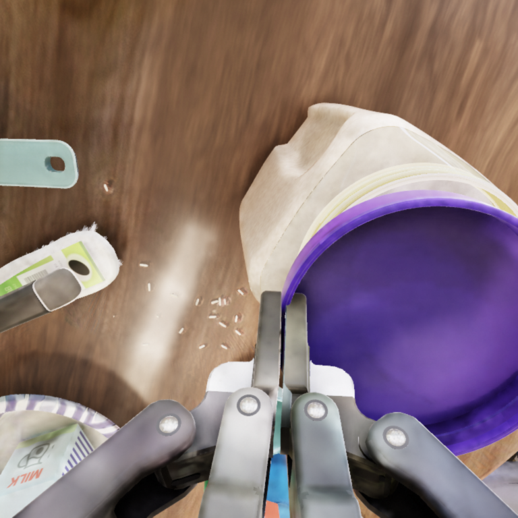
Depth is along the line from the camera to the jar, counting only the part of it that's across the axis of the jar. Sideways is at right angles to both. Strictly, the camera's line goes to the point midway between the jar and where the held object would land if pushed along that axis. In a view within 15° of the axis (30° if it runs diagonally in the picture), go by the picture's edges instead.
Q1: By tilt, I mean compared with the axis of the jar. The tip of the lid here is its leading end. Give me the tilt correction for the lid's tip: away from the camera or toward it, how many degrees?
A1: Toward the camera, 5°
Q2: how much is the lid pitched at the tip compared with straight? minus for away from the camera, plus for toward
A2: -5°
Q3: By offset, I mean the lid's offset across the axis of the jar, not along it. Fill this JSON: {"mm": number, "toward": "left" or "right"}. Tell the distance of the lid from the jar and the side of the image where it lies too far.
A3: {"mm": 9, "toward": "left"}
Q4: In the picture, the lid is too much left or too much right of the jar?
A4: Too much left
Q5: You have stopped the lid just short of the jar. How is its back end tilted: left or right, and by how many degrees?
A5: Left, 4°
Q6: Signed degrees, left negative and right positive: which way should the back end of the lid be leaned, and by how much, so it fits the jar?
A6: +4°
